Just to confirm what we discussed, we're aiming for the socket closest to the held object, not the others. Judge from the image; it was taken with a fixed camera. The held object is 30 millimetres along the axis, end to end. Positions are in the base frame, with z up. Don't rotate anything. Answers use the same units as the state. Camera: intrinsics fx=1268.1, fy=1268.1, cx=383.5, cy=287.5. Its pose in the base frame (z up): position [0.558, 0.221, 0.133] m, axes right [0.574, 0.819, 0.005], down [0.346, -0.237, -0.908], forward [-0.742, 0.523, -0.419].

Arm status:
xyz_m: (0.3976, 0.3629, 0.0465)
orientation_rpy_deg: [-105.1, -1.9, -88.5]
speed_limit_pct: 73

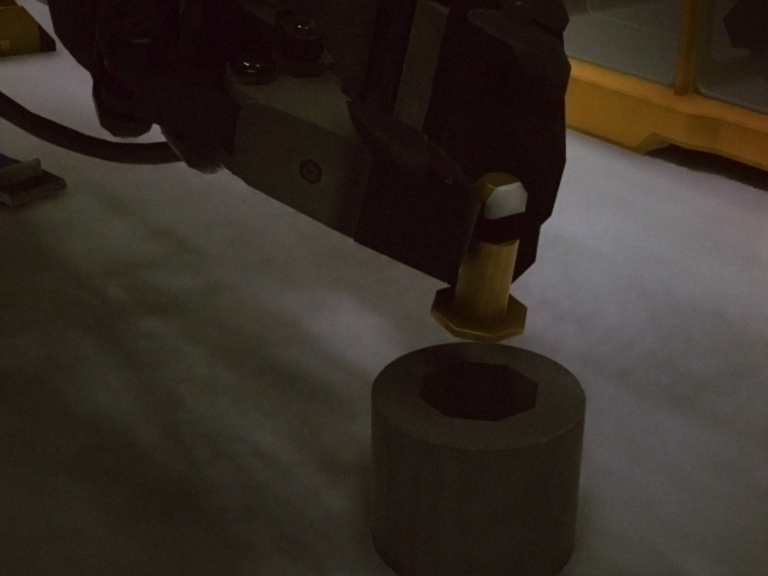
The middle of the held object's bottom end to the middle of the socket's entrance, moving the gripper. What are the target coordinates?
(0.4018, 0.3602, 0.0332)
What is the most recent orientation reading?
[-105.1, -1.9, -88.5]
